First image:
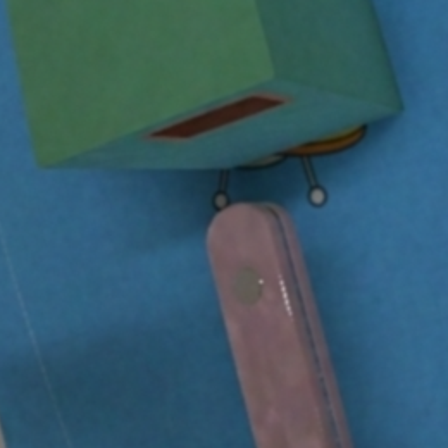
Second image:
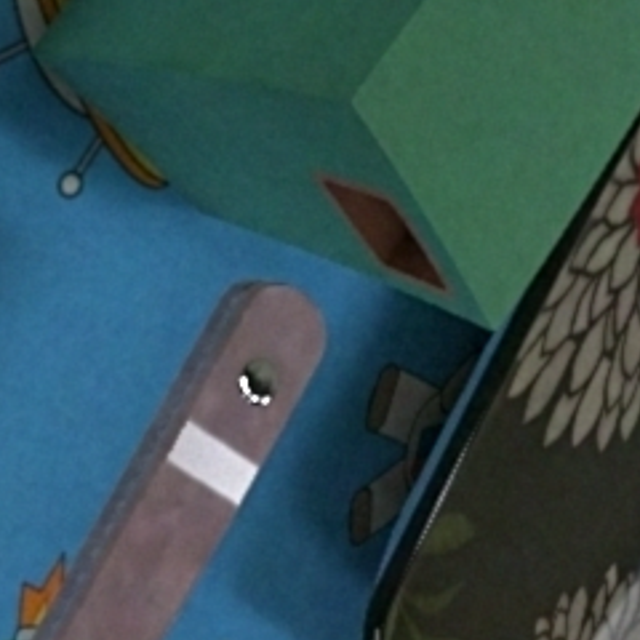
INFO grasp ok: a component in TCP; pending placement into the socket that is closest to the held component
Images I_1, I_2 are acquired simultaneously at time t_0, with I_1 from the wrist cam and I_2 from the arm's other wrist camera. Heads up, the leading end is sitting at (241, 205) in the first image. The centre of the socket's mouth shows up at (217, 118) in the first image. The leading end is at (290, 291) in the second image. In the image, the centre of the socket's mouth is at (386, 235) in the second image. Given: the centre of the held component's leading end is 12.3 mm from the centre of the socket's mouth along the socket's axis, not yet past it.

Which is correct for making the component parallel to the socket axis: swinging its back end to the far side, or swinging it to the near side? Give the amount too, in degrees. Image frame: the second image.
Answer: far side, 2°
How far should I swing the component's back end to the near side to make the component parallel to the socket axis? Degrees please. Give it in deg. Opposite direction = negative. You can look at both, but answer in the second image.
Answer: -2
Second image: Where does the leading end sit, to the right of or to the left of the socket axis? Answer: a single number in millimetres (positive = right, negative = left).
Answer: -5
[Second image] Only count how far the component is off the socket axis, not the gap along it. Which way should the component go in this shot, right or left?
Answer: It should go right.
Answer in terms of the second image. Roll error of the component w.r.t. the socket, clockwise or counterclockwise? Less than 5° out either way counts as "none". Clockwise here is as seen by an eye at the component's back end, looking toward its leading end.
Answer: counterclockwise
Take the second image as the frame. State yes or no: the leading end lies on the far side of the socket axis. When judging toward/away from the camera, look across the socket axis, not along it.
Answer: yes
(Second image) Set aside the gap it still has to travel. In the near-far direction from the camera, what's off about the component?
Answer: It's too far from the camera.
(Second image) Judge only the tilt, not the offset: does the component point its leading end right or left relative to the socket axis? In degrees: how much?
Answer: left, 7°
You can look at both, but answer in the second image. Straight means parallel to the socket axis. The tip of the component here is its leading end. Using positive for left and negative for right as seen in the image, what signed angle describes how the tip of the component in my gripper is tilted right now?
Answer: 7°
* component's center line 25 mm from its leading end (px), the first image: (285, 372)
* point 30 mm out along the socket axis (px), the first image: (270, 326)
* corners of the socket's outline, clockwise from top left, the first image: (146, 135), (251, 95), (287, 102), (188, 138)
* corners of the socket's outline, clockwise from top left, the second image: (318, 178), (391, 201), (449, 292), (382, 264)
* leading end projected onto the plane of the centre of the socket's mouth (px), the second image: (347, 213)
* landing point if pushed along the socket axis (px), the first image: (221, 125)
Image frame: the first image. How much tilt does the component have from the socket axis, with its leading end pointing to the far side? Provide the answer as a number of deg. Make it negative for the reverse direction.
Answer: 7
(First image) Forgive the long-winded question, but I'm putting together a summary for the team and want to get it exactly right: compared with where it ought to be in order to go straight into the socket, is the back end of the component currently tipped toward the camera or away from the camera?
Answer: Toward
